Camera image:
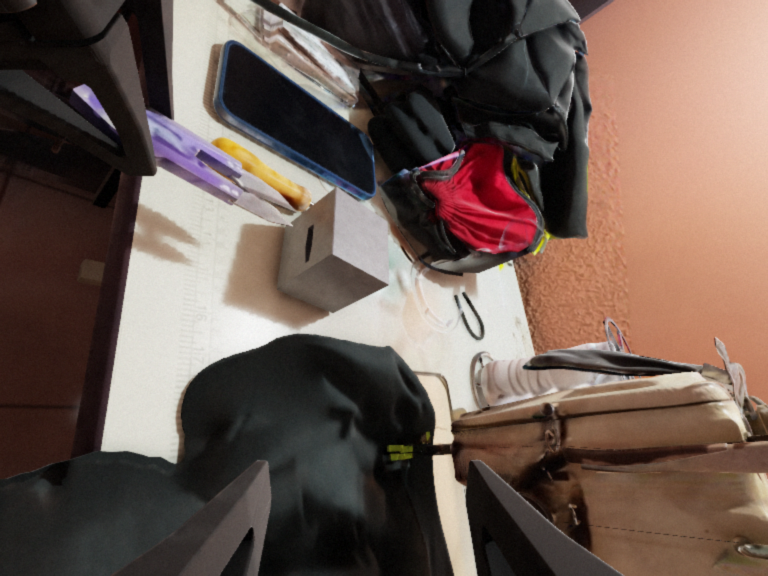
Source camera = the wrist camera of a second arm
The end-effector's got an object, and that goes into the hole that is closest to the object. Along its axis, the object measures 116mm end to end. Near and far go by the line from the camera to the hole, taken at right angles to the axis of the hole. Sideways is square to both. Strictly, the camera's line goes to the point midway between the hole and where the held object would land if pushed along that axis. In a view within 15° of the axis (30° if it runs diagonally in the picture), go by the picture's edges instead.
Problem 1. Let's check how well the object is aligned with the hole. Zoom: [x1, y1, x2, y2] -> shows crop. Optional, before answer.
[130, 100, 370, 340]
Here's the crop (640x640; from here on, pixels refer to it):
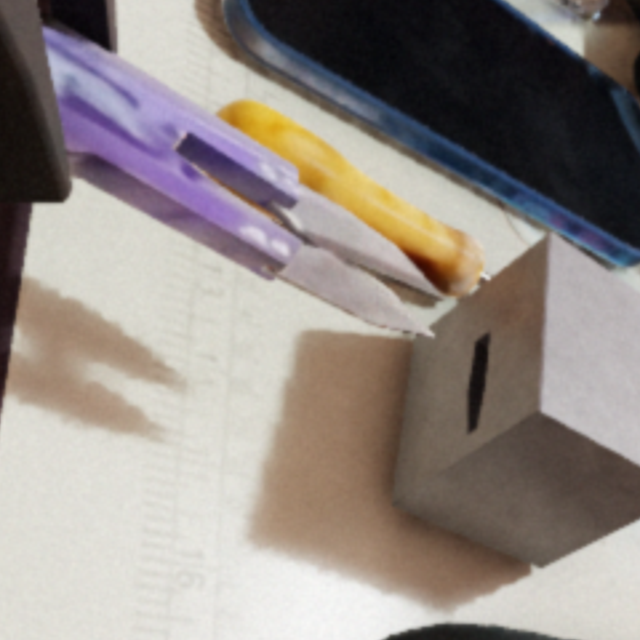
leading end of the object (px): [439, 319]
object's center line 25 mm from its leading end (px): [342, 262]
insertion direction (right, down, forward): [0.68, 0.36, 0.63]
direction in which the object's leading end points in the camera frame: [0.71, 0.39, 0.58]
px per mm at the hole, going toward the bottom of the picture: 3.9
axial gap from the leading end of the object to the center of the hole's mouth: 22.6 mm
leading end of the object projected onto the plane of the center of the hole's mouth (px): [516, 363]
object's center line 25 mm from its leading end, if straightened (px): [344, 264]

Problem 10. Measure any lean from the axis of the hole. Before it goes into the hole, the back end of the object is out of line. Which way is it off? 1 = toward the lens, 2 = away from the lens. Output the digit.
2

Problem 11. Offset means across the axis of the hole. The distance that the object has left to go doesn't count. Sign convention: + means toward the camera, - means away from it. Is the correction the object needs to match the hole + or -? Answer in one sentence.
The correction is -.

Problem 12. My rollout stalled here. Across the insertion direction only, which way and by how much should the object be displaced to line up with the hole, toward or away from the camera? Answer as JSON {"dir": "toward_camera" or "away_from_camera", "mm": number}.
{"dir": "away_from_camera", "mm": 13.0}

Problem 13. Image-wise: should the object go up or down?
Down

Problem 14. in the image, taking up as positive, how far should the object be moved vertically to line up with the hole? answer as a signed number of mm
-9.1 mm
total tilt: 4°
